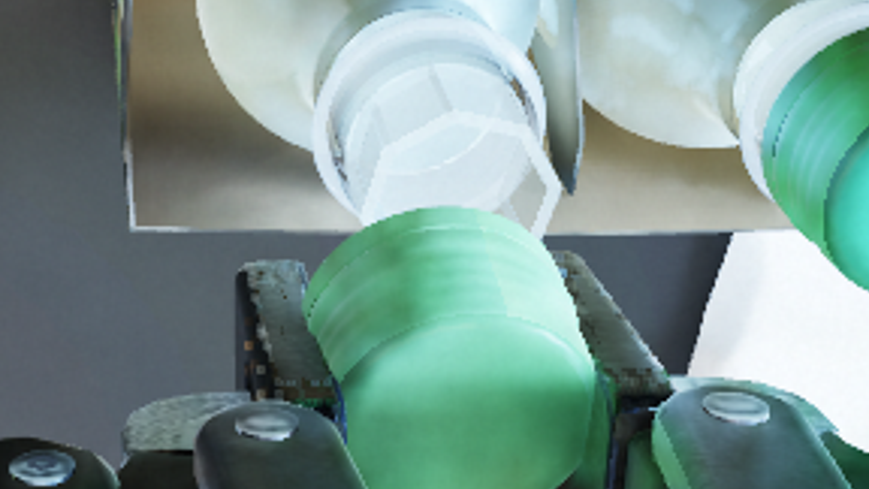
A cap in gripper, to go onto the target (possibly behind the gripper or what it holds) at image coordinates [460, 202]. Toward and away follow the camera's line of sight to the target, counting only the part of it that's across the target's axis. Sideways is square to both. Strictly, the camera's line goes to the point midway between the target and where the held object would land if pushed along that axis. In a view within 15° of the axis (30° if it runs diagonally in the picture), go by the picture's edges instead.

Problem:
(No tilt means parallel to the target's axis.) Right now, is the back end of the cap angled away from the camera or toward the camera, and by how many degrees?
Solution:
Away from the camera, 6 degrees

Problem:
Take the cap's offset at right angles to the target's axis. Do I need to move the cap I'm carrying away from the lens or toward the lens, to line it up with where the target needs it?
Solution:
I need to move it toward the lens.

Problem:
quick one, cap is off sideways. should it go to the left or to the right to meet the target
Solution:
to the right

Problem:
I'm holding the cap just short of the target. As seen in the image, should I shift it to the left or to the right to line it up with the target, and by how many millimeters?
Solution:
To the right, 6.9 mm

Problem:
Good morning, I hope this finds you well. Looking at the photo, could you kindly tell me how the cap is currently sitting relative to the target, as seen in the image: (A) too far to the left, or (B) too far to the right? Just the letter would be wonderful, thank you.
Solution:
A

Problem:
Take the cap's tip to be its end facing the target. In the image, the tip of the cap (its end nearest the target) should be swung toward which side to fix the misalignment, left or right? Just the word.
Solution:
left

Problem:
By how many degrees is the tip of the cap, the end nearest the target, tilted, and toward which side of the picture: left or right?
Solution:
2° to the right

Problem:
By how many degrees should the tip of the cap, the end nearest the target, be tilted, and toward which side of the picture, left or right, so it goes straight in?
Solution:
2° to the left
